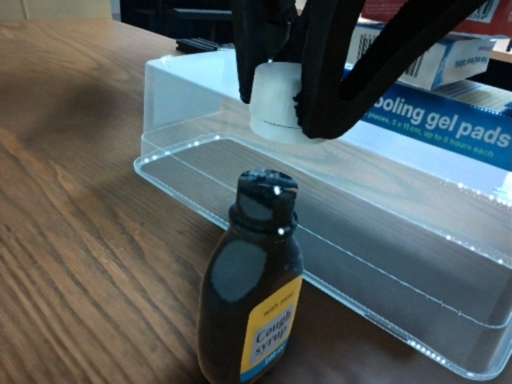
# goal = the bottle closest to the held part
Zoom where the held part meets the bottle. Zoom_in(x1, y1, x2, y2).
zoom_in(190, 50, 390, 250)
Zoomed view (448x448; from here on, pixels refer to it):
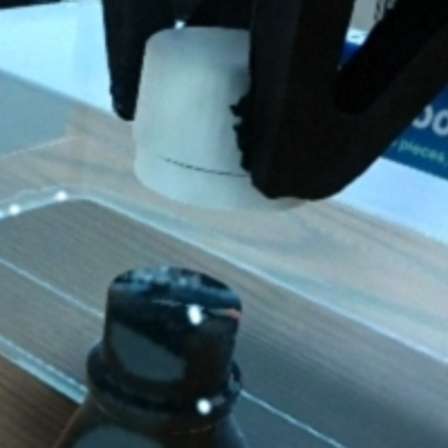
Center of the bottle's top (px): [174, 298]
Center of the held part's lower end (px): [224, 180]
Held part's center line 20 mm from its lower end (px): [243, 53]
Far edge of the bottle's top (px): [180, 267]
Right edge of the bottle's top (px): [242, 308]
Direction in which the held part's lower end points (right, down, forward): [-0.10, 0.89, 0.45]
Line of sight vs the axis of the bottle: 61°
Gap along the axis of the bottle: 24.6 mm
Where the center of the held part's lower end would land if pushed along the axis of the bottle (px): [203, 312]

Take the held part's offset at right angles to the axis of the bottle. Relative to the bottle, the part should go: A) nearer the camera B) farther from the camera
B

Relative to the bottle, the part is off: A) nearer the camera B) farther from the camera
A

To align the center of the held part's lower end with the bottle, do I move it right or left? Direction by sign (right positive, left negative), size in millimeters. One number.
-5.3

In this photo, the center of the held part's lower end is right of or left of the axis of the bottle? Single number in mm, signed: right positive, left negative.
5.3

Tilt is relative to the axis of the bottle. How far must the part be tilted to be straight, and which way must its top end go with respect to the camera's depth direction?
4 degrees, top end toward the camera

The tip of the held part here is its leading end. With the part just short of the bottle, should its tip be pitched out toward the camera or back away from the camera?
Back away from the camera
